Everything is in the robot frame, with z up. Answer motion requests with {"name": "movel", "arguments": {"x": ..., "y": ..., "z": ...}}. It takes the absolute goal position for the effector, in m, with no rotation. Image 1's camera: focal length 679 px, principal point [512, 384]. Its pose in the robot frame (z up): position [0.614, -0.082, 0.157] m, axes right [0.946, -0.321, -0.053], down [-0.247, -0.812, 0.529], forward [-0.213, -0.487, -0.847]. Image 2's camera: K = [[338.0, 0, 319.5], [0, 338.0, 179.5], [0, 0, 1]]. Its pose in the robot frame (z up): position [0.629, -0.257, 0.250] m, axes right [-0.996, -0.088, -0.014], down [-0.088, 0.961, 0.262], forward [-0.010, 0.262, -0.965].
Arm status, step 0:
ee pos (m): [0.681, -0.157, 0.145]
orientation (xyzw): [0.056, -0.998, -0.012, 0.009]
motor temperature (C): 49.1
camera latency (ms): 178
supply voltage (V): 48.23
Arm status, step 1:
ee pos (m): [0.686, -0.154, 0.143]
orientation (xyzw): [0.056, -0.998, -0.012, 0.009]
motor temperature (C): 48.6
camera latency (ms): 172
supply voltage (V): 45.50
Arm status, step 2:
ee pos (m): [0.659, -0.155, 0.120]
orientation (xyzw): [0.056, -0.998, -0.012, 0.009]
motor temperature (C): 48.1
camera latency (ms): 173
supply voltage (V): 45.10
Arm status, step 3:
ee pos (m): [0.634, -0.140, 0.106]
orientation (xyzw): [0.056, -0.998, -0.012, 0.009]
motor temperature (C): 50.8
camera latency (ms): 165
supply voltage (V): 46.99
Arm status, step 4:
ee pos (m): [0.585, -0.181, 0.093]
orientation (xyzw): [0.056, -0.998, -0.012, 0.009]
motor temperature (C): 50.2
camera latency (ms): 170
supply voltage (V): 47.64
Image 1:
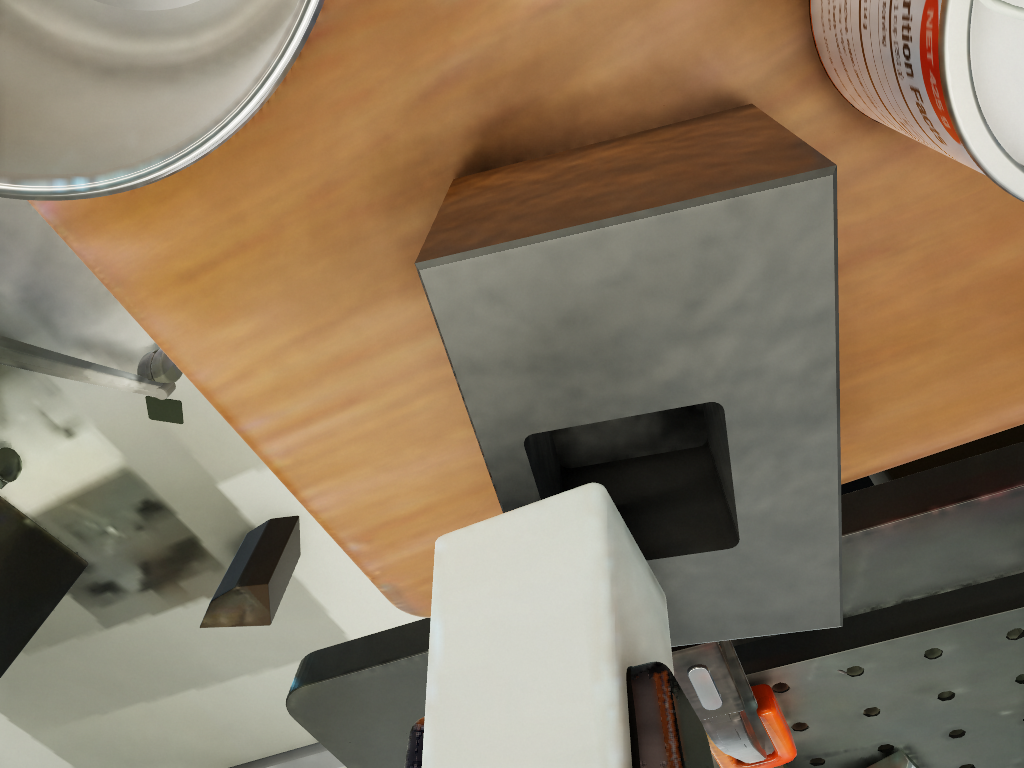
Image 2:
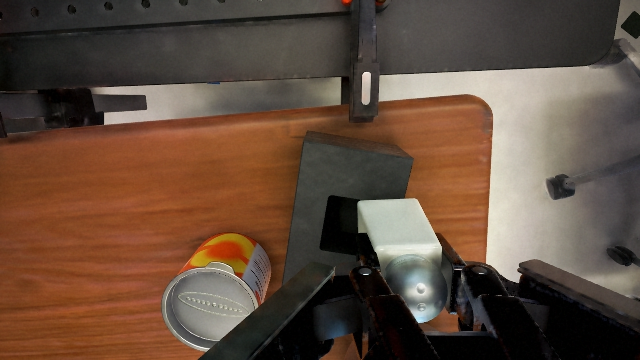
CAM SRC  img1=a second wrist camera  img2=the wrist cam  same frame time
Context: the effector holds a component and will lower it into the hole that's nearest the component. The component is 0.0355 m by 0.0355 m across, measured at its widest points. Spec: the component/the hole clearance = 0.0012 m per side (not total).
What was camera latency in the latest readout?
170 ms
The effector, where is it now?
[0.585, -0.181, 0.093]
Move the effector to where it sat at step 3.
{"name": "movel", "arguments": {"x": 0.634, "y": -0.140, "z": 0.106}}
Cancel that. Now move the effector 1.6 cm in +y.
{"name": "movel", "arguments": {"x": 0.585, "y": -0.165, "z": 0.093}}
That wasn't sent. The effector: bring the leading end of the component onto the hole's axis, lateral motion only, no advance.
{"name": "movel", "arguments": {"x": 0.604, "y": -0.175, "z": 0.093}}
